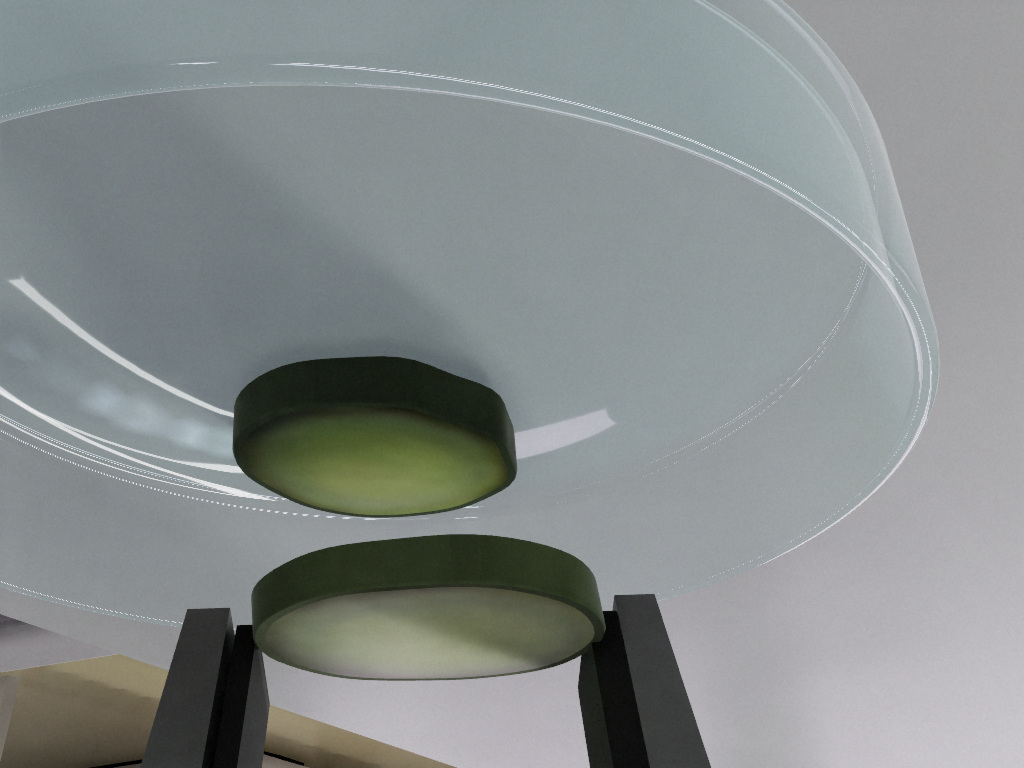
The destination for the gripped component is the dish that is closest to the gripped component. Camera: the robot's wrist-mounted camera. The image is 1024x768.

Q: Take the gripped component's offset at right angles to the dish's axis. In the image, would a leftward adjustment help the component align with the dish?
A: Yes
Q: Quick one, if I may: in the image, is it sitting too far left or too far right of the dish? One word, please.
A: right
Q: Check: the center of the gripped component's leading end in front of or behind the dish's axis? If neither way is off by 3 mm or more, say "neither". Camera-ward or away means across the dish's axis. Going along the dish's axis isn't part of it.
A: Behind
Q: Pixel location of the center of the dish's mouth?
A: (364, 479)
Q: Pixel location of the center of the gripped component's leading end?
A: (425, 597)
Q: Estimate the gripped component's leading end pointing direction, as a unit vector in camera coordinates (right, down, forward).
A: [-0.05, -0.87, 0.49]
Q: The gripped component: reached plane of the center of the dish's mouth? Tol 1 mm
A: No
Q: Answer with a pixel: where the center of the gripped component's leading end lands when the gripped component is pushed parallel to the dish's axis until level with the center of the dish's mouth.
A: (425, 530)
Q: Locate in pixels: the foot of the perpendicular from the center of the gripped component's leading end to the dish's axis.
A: (362, 551)
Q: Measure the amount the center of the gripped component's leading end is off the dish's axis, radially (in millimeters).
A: 13.4 mm
